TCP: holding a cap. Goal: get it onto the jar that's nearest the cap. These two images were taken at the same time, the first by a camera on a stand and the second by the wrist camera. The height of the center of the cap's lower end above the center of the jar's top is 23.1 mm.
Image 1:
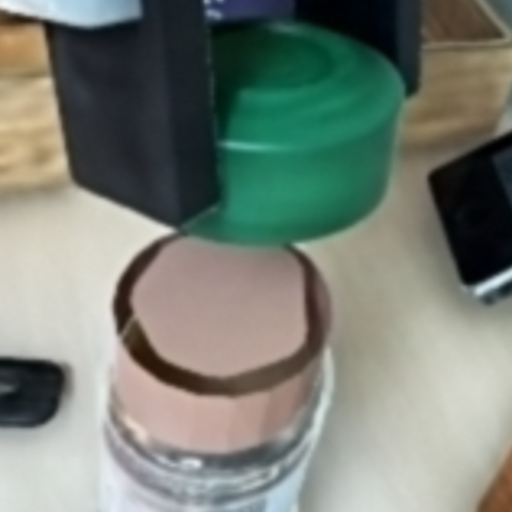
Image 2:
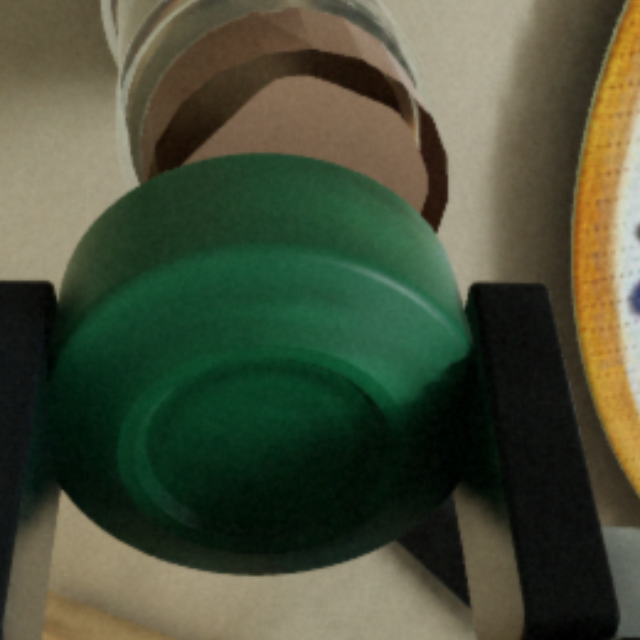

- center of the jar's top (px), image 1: (224, 296)
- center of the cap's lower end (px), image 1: (260, 167)
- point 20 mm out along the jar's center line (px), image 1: (236, 211)
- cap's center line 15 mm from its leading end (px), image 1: (263, 79)
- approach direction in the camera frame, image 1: [-0.21, 0.76, 0.61]
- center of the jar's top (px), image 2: (302, 201)
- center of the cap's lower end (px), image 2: (259, 318)
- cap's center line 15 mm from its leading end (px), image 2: (262, 422)
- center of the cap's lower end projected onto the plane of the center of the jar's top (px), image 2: (240, 222)
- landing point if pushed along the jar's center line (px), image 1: (244, 266)
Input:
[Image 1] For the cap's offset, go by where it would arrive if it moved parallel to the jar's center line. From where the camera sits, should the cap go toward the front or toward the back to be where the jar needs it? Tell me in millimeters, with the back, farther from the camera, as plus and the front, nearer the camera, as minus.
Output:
-7.0 mm
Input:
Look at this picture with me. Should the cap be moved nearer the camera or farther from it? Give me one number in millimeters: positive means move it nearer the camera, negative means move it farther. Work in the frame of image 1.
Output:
+7.0 mm
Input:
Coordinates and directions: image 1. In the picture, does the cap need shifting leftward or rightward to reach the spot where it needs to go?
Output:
It needs shifting leftward.
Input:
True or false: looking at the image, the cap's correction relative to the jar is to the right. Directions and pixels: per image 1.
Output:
False
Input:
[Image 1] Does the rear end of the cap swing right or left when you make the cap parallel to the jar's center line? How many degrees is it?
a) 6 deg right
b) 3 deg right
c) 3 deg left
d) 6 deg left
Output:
a
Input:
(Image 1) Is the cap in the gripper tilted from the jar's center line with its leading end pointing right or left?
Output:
right
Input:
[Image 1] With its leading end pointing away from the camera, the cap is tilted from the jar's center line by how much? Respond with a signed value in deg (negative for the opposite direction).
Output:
-10
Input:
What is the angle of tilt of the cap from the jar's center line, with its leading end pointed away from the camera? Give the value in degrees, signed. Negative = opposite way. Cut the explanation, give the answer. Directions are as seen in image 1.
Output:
-10
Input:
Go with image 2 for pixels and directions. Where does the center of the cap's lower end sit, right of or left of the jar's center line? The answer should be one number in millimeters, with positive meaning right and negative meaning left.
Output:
-7.4
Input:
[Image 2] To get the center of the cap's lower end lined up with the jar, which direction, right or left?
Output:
right
